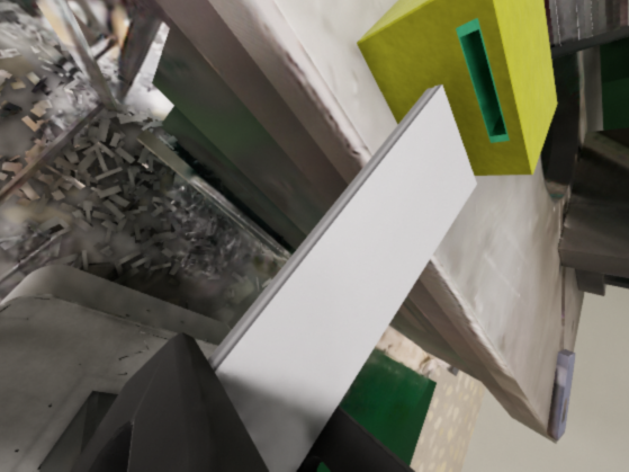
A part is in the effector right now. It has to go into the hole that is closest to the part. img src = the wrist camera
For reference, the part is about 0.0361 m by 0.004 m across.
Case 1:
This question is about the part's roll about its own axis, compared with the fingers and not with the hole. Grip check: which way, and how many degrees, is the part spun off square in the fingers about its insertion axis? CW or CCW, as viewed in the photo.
CW 2.2°

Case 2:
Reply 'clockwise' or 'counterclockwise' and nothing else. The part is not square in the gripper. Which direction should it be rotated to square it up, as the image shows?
counterclockwise

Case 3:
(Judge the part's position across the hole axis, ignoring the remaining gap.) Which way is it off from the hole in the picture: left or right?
Left

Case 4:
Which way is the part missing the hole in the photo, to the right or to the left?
It's missing it to the left.

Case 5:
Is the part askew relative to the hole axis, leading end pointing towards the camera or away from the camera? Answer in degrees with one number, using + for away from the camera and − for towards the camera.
-5.4

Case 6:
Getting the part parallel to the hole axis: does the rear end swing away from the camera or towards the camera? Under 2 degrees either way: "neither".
towards

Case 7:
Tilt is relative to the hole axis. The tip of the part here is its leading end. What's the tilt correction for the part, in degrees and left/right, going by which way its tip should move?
5.1° left

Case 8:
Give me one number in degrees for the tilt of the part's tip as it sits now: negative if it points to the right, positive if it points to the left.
-5.1°

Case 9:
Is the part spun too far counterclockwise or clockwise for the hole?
Clockwise

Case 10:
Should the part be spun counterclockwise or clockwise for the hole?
Counterclockwise

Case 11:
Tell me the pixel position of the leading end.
(455, 140)

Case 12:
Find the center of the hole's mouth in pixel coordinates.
(485, 89)

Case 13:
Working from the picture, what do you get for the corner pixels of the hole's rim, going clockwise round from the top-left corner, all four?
(459, 37), (478, 29), (506, 134), (489, 136)

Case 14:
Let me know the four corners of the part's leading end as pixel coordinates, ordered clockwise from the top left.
(427, 87), (442, 84), (477, 184), (464, 182)

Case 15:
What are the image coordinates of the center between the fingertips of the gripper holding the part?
(235, 380)

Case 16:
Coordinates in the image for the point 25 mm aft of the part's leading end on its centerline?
(409, 205)

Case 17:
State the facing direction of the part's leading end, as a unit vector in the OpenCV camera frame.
[0.62, -0.74, 0.27]

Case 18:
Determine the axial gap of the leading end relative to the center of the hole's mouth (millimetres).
25.5

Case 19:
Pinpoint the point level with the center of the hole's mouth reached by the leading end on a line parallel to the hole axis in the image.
(482, 90)
